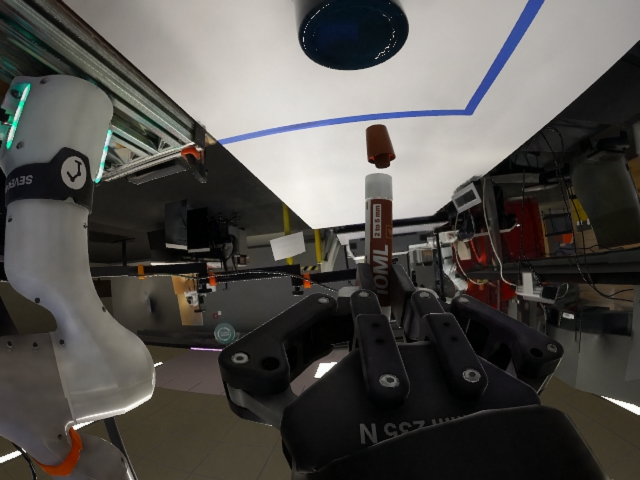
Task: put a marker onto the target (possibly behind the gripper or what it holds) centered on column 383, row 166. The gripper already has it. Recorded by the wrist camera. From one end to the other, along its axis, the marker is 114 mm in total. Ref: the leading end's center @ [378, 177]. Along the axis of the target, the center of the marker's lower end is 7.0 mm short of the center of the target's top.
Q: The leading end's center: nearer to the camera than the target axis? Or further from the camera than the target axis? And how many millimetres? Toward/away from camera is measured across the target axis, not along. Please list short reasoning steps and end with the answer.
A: Leading end at [378, 177], target at [383, 166]
Gap along the axis ≈ 7.0 mm
Pushed straight on, it lands at [376, 167]
Its miss has a component of 0.3 px further from the camera
Scale that way ≈ 0.51 px/mm
Offset = 0.3 / 0.51 = 0.6 mm
Answer: 0.6 mm further
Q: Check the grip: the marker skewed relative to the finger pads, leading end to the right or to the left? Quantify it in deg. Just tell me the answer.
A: 0 deg
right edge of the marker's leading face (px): [392, 177]
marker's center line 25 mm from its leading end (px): [378, 215]
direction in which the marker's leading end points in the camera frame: [0.04, -0.99, 0.13]
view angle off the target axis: 70 deg
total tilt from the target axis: 8 deg
